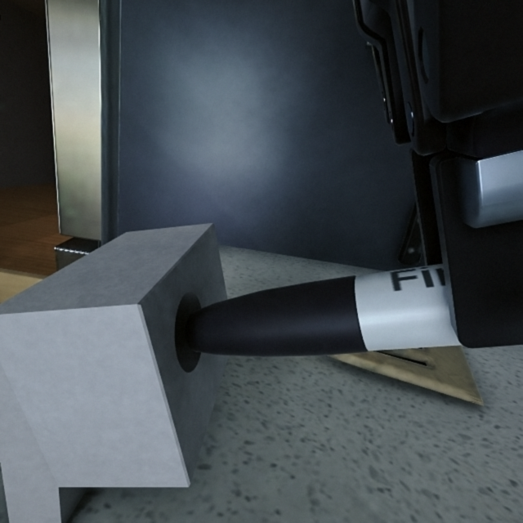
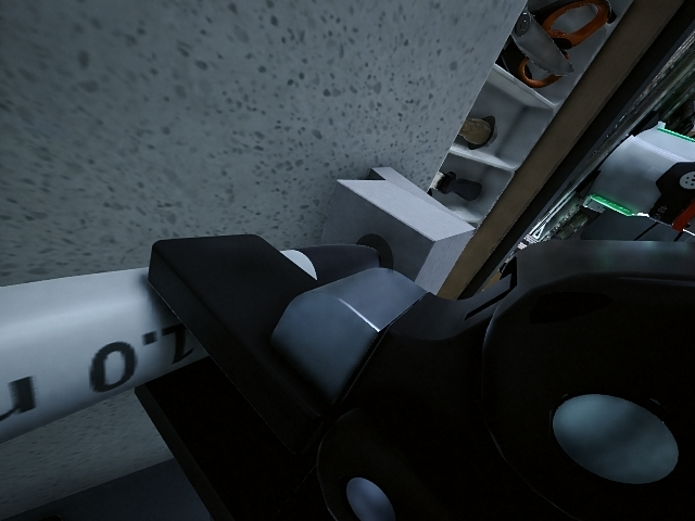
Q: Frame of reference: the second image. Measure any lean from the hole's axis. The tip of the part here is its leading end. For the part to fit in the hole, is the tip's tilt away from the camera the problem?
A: Yes
